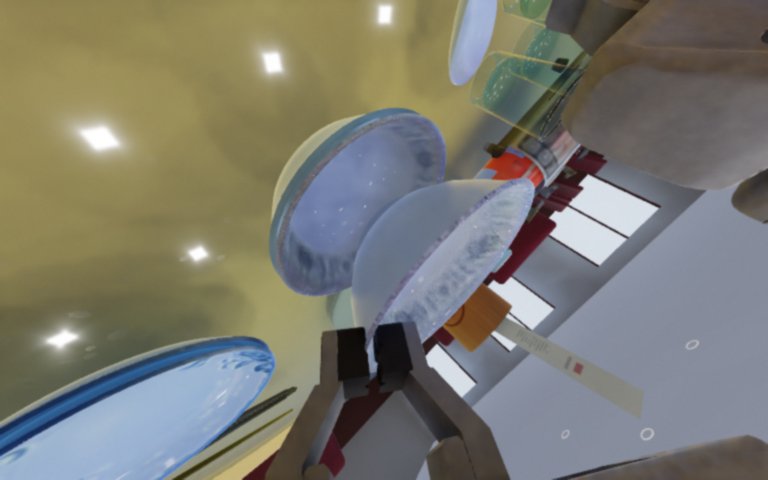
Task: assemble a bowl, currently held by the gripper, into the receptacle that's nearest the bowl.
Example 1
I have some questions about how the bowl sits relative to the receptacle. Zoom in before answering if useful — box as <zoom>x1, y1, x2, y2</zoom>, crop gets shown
<zoom>180, 20, 480, 320</zoom>
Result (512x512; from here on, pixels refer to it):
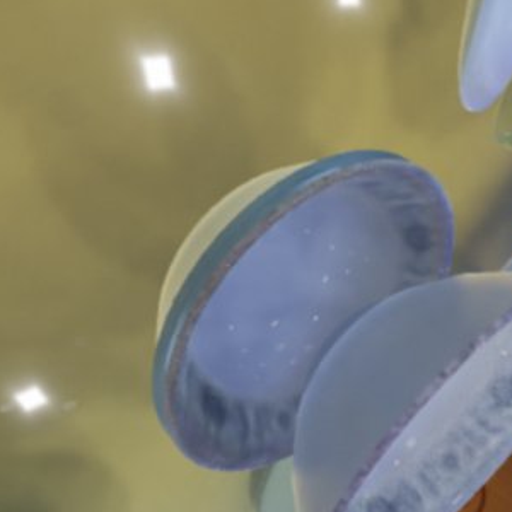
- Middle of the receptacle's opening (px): [338, 343]
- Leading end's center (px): [361, 363]
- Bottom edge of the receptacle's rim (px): [230, 469]
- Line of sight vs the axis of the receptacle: 61°
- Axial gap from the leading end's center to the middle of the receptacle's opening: 5.9 mm
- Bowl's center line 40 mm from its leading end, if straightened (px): [451, 440]
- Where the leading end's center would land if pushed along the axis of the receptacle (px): [350, 353]
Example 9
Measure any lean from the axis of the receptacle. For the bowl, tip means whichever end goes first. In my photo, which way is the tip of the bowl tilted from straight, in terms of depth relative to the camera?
Away from the camera
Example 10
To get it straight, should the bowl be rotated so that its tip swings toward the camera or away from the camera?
Toward the camera
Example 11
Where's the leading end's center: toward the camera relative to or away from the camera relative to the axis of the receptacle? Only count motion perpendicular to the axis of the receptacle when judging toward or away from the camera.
Away
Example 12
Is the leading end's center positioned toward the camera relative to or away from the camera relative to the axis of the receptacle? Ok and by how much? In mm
Away, 11.2 mm
